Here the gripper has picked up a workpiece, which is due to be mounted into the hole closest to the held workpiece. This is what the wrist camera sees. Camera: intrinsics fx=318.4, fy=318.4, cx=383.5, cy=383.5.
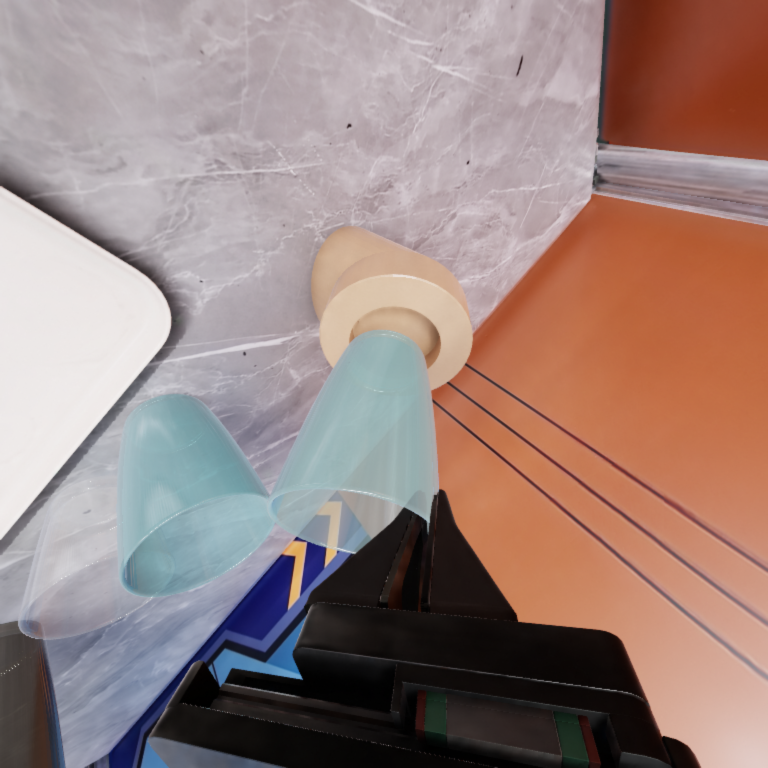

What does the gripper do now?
Tilt the workpiece's tail end 3° right, pivoting on its leading end. Shift the workpiece 0.0054 m right and 0.0068 m closer to the camera. Then push it straight in.
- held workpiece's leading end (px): [385, 361]
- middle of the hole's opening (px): [394, 346]
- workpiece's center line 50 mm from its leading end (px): [374, 417]
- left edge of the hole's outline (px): [349, 341]
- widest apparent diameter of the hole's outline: 92 px
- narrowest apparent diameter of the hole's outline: 72 px
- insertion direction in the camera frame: [0.08, -0.72, 0.69]
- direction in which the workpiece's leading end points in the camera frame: [0.14, -0.72, 0.68]
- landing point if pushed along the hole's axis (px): [386, 352]
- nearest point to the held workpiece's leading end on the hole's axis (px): [393, 354]
